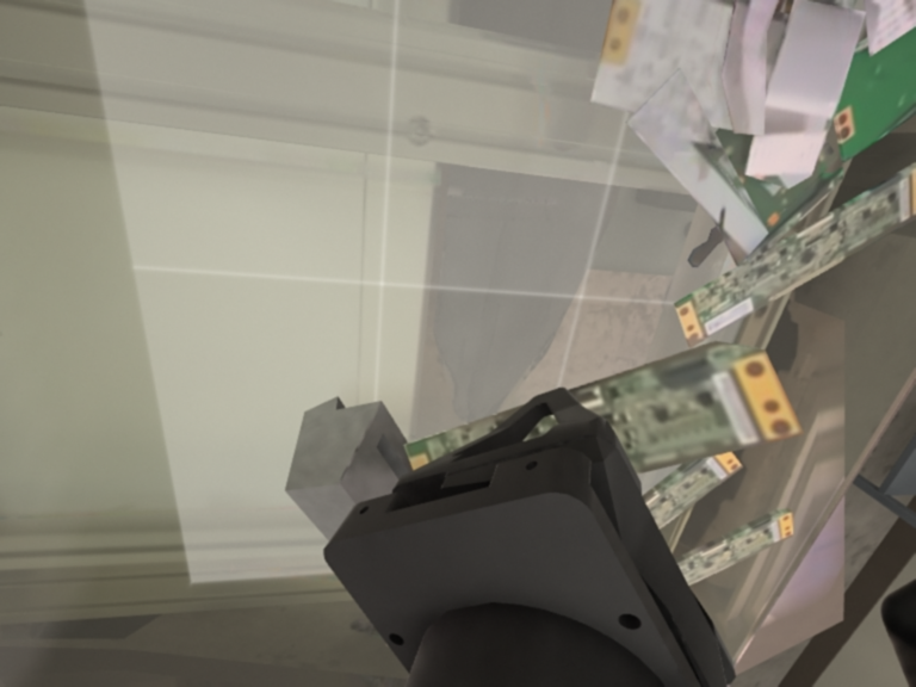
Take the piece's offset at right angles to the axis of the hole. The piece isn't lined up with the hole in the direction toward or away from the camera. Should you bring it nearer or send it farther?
Nearer
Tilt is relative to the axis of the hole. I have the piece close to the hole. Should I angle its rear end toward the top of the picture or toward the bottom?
Bottom
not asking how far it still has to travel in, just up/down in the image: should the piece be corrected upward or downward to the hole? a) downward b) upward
b
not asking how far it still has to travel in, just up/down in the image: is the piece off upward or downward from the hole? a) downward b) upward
a
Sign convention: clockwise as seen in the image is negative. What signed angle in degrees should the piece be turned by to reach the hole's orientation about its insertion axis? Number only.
32
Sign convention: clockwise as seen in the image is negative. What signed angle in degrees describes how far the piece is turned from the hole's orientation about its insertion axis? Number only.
-32
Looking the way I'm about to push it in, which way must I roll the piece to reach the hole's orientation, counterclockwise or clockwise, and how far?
Counterclockwise, 32°.
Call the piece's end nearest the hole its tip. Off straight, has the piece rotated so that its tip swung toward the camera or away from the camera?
Away from the camera
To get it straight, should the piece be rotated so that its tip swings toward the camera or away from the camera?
Toward the camera
